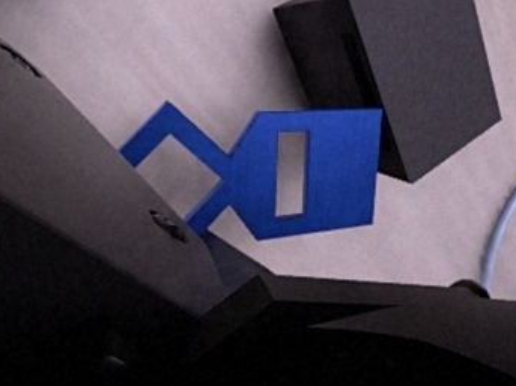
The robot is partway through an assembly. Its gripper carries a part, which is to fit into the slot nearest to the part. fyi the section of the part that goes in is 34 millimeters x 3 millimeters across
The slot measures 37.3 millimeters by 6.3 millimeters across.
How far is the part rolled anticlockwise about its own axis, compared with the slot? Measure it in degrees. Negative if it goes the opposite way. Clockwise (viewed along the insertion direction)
-3
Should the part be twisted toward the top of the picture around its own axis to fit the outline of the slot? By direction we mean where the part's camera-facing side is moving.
Yes
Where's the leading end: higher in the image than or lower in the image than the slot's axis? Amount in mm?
Lower, 19 mm
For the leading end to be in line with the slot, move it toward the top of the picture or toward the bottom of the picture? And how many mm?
Up, 19 mm
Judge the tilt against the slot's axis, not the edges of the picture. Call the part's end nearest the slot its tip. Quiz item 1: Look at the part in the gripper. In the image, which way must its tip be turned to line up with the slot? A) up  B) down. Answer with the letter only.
A
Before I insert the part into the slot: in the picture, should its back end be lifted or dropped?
Dropped
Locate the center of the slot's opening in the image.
(366, 94)
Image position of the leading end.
(375, 167)
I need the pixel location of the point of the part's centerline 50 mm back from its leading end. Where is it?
(194, 182)
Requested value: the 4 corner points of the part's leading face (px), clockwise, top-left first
(377, 107), (382, 108), (373, 224), (368, 220)
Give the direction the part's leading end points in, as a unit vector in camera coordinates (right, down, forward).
[0.91, -0.05, 0.41]
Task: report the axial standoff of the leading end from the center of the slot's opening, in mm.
10 mm
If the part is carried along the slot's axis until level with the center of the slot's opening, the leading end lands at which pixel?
(400, 150)
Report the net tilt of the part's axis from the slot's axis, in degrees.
26 degrees
